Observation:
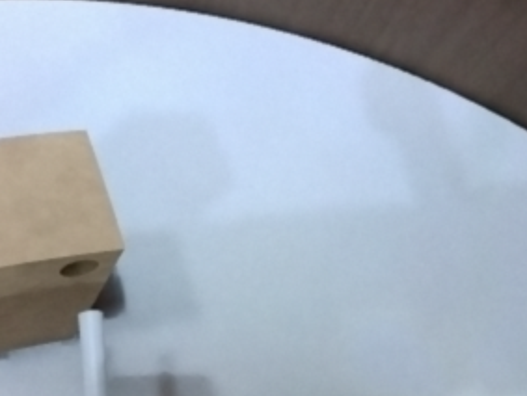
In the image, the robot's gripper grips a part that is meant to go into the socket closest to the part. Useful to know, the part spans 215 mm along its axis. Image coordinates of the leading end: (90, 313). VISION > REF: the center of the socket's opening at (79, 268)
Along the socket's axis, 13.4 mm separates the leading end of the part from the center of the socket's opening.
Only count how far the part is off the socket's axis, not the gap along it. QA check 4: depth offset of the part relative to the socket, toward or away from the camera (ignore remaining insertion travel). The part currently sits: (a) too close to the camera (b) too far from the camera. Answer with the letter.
b
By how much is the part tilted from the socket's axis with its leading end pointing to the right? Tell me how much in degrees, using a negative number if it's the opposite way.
11
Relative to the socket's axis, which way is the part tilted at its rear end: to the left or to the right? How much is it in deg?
11° left
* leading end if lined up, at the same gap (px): (89, 307)
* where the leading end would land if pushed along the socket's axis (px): (80, 275)
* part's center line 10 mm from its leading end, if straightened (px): (98, 343)
